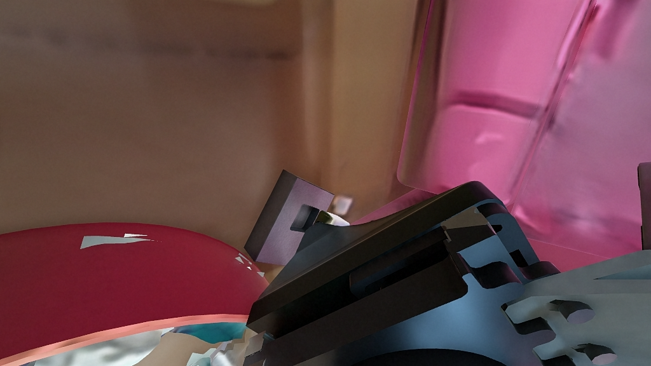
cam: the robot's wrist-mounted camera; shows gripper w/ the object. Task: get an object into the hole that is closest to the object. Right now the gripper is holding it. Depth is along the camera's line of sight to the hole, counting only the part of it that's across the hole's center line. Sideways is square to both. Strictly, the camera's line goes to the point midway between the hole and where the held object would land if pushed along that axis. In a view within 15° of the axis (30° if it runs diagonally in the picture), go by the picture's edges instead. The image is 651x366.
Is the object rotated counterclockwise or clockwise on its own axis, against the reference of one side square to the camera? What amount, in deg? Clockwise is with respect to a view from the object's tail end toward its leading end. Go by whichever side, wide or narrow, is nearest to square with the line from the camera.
counterclockwise, 12.6°
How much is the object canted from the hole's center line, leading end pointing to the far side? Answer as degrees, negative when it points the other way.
+4.1
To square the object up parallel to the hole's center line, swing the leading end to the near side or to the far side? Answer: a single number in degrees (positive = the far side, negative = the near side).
-4.1
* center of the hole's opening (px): [305, 219]
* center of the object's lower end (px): [323, 226]
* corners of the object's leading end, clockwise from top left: [320, 209], [338, 216], [325, 242], [306, 237]
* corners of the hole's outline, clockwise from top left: [302, 202], [320, 209], [307, 234], [289, 229]
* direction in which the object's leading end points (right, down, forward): [-0.57, -0.27, 0.78]
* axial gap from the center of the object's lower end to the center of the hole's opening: 20 mm
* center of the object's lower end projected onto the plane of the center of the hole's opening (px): [308, 215]
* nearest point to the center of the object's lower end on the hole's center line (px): [319, 230]
